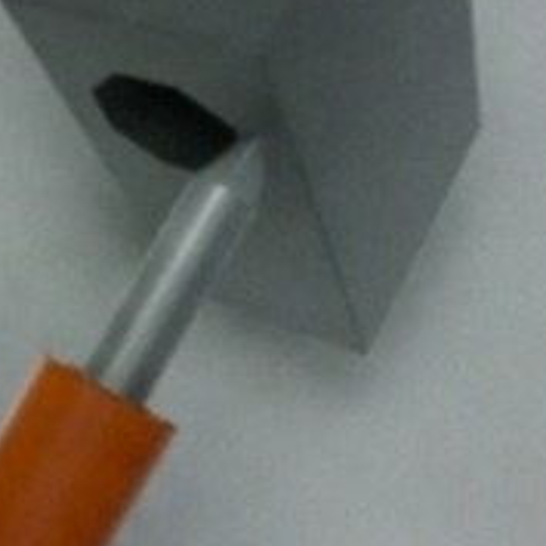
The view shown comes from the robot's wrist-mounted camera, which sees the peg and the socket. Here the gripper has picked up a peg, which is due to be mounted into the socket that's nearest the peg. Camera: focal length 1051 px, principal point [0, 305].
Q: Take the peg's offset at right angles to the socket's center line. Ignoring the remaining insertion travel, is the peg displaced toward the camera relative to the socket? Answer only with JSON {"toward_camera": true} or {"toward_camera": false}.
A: {"toward_camera": true}

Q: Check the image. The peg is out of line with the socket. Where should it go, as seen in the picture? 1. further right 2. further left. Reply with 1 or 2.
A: 2

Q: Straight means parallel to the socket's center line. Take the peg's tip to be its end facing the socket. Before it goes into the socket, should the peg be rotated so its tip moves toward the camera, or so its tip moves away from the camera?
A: It should be rotated so its tip moves away from the camera.
